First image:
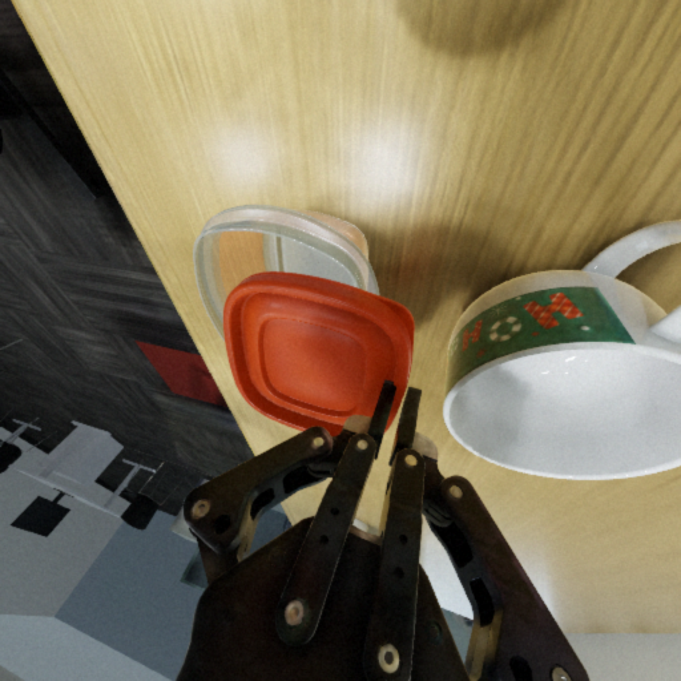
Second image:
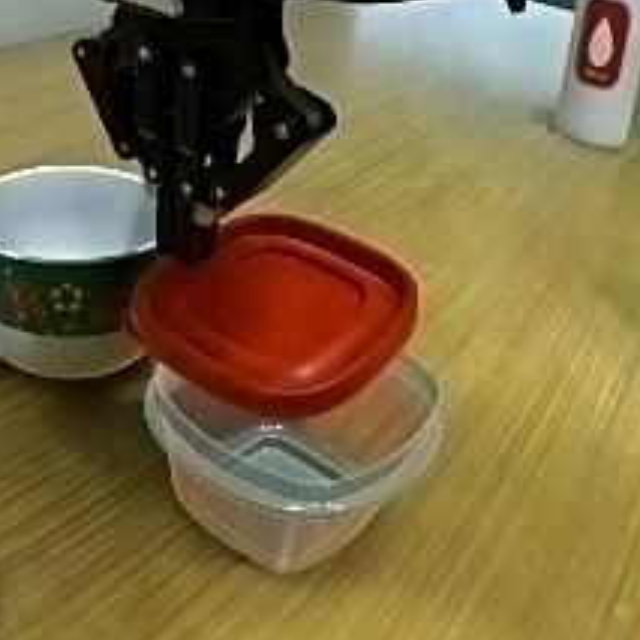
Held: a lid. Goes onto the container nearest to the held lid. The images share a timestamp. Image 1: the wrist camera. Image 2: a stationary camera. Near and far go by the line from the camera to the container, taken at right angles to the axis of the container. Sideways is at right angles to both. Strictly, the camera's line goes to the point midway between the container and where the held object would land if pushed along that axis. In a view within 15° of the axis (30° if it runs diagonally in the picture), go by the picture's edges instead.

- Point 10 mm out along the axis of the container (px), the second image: (305,362)
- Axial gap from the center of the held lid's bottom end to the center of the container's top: 12.0 mm
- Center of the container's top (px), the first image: (277,319)

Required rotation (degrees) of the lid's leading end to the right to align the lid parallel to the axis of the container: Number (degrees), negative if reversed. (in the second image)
-4

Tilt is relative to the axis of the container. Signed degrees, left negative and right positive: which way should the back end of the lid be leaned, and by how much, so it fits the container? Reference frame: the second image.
+4°

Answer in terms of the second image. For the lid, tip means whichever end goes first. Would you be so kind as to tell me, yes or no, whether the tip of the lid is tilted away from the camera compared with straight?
Yes

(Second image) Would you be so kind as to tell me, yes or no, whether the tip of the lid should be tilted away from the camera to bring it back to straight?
No

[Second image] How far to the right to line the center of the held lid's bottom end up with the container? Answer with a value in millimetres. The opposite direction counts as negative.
17.7
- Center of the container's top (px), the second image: (302,381)
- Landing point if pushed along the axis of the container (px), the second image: (268,335)
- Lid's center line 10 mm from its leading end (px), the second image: (272,296)
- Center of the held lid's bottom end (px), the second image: (271,313)
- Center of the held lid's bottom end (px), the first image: (317,361)

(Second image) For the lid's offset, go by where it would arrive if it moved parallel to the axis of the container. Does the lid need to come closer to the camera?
Yes.
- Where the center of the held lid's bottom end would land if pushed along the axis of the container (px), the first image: (324,348)
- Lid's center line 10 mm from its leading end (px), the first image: (311,371)
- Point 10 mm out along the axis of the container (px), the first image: (270,329)
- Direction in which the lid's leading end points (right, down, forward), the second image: [0.07, 0.84, 0.55]

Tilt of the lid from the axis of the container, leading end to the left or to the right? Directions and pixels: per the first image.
Right

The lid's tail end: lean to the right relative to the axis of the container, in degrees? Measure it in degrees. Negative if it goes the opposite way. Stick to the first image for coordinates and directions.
-5
